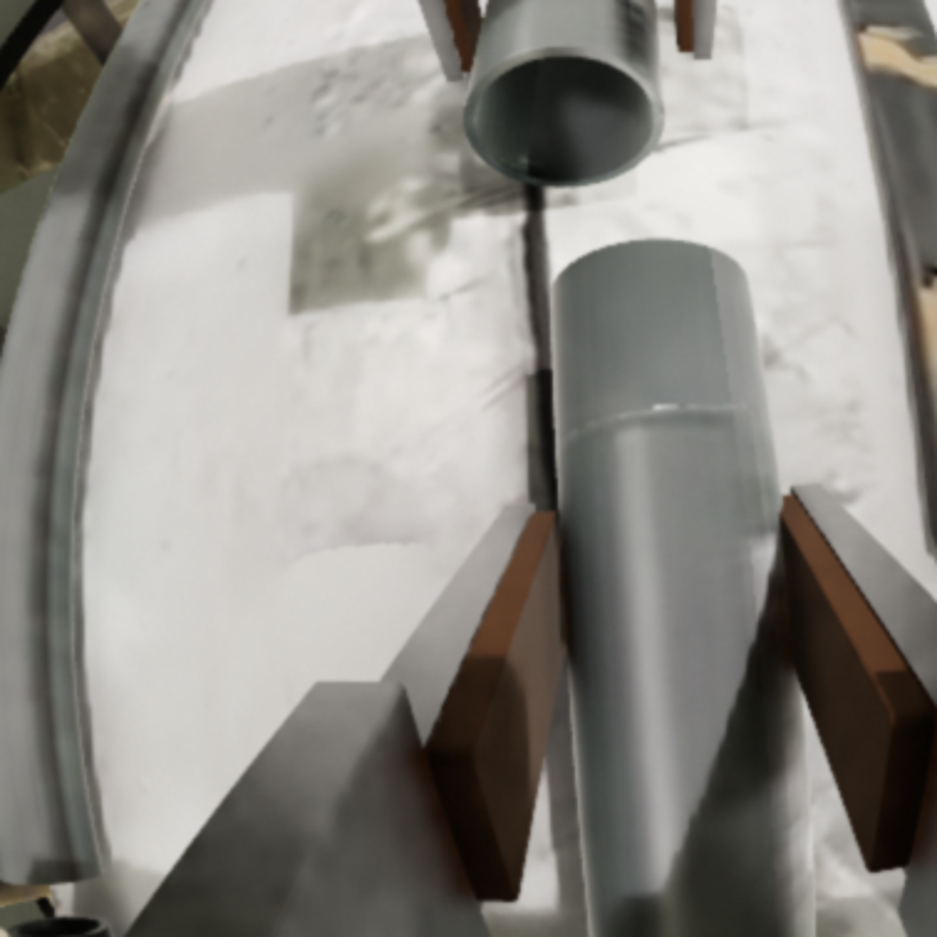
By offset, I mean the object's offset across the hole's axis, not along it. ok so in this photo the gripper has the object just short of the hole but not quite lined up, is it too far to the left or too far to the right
too far to the right
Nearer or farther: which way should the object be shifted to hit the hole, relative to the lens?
Farther
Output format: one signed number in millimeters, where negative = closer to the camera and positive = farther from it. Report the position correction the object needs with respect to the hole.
1.2
